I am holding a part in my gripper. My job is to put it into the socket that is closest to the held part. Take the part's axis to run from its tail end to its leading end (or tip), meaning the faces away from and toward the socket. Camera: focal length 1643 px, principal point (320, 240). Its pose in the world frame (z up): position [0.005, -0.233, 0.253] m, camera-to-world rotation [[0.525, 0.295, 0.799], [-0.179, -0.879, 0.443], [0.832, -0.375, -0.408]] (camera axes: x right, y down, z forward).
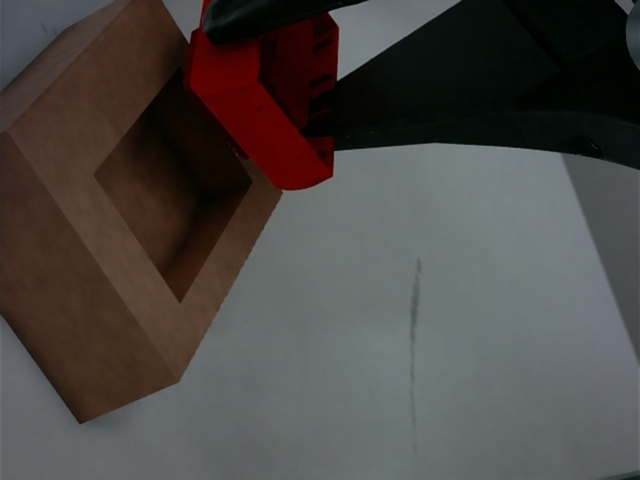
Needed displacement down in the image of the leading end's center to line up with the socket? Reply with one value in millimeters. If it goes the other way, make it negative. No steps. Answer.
13.4

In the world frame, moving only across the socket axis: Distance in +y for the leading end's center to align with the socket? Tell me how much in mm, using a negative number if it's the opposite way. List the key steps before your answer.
Move down in the image ≈ 13.4 mm, along [0.57, -0.82, 0.00]
Move away from the camera ≈ -24.1 mm, along [0.82, 0.57, 0.00]
y: 13.4 × -0.82 + -24.1 × 0.57 = -24.7 mm
So: -24.7

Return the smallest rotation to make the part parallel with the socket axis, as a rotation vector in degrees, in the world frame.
[3, -1, 0]

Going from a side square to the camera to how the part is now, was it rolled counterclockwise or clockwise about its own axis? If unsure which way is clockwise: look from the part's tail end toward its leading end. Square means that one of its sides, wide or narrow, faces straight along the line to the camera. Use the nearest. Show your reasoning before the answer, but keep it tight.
Across its leading end, its midline runs from (186, 56) to (250, 133)
Square to the camera, that would run from (192, 46) to (245, 143)
So it's rolled about 27° counterclockwise
So: Counterclockwise

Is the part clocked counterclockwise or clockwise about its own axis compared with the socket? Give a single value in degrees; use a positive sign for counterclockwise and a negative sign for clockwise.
16

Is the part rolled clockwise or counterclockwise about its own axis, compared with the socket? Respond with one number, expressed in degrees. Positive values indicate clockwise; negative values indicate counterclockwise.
-16

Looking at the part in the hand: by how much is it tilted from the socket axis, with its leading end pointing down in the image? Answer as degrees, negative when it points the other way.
1

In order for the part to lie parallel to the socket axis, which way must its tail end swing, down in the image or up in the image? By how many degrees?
Down, 1°

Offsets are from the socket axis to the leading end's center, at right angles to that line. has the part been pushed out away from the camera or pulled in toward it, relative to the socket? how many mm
pushed out away from the camera, 24.1 mm

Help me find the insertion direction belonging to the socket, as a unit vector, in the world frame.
[0.00, 0.00, -1.00]

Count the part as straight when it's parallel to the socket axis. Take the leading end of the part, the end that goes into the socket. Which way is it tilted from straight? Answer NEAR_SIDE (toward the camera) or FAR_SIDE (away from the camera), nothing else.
NEAR_SIDE

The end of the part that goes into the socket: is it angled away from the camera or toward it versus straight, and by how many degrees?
Toward the camera, 2°
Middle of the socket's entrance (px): (179, 178)
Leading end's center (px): (218, 95)
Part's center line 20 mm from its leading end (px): (286, 58)
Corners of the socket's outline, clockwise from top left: (179, 66), (252, 181), (180, 304), (92, 174)
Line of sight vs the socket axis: 62°
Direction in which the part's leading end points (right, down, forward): [-0.83, 0.41, 0.37]
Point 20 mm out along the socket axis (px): (250, 143)
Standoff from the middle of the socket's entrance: 7.1 mm
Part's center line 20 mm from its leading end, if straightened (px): (286, 60)
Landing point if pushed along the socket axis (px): (195, 107)
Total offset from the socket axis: 27.5 mm
